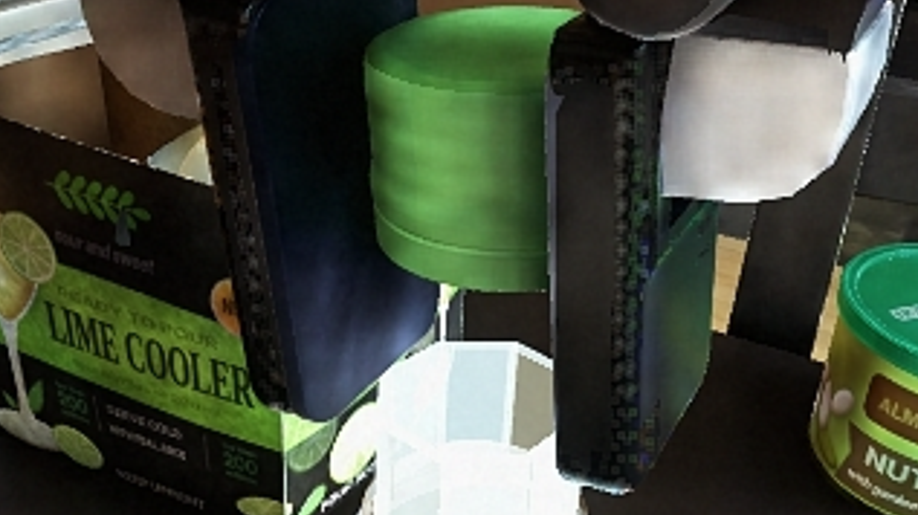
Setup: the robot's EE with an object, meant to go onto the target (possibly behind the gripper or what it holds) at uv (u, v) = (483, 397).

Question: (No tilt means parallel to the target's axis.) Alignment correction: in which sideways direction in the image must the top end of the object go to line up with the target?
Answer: Right

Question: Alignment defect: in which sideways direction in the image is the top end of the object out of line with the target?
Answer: Left

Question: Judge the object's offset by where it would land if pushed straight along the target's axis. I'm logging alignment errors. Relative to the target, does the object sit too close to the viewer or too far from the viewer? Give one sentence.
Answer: It sits too far from the viewer.

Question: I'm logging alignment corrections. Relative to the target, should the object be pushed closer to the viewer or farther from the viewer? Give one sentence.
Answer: It should be pushed closer to the viewer.

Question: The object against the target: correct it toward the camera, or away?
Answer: toward the camera

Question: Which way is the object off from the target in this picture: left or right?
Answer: right

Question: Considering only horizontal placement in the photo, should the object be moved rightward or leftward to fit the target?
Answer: It should be moved leftward.

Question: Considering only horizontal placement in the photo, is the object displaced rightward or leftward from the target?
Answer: It's displaced rightward.
